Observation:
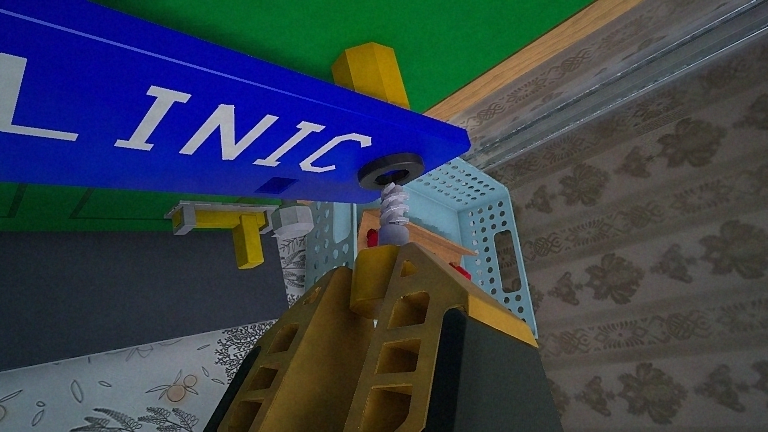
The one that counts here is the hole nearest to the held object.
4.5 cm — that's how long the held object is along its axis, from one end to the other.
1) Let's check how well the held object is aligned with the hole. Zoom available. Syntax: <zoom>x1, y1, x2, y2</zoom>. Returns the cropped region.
<zoom>300, 170, 460, 330</zoom>
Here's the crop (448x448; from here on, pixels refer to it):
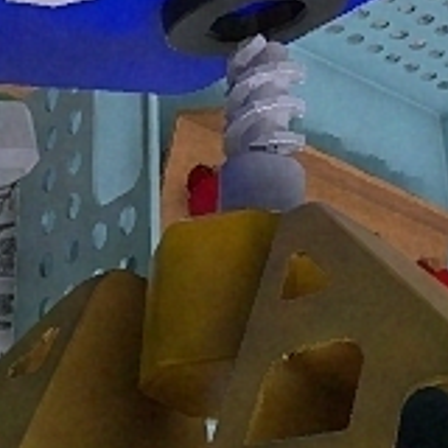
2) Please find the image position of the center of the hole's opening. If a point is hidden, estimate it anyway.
x=258, y=21
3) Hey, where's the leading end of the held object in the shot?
x=266, y=52
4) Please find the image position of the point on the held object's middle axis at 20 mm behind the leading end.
x=261, y=190
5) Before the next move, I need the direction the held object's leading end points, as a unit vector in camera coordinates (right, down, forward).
[0.04, -0.87, 0.50]
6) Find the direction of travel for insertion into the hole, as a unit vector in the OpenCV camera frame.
[-0.23, -0.94, 0.25]
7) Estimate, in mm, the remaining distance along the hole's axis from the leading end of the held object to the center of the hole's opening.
3.3 mm
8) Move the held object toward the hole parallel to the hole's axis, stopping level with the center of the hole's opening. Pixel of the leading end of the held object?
x=260, y=28
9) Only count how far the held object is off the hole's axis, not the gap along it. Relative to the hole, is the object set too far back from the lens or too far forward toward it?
Too far back from the lens, 3.0 mm.
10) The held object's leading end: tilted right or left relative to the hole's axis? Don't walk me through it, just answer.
Right
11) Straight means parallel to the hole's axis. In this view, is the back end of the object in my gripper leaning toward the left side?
Yes
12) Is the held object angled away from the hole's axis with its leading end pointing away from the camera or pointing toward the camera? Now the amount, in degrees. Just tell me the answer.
17.4° away
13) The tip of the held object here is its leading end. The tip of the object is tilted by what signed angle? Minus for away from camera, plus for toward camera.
-17.4°
